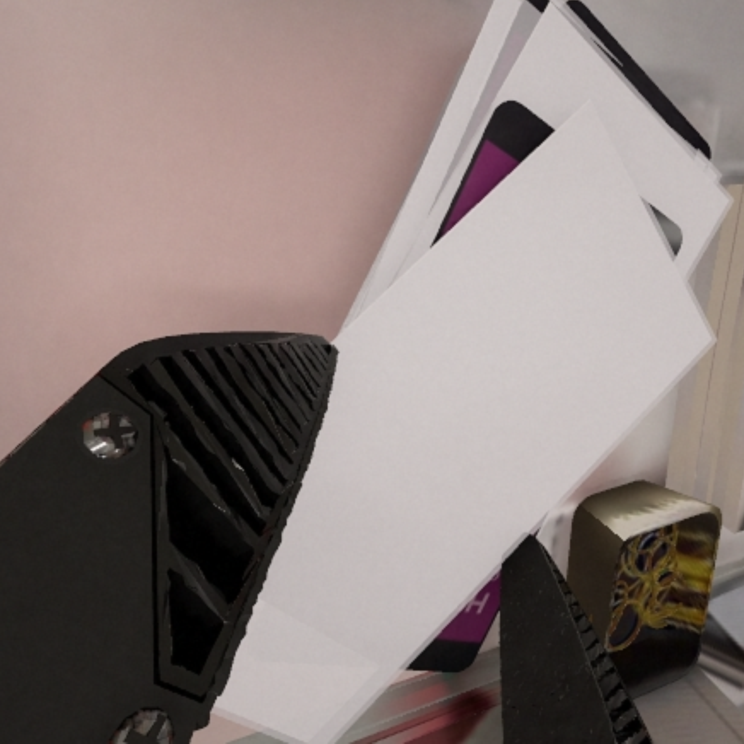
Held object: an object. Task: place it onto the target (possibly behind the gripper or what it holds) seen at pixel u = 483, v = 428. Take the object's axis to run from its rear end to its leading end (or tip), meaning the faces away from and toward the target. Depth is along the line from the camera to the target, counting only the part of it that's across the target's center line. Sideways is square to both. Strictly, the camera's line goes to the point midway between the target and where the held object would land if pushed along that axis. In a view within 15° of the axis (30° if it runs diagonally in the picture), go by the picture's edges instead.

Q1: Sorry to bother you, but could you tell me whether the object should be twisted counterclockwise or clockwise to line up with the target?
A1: Counterclockwise

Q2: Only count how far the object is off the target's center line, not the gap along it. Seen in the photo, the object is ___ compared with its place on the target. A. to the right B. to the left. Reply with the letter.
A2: B
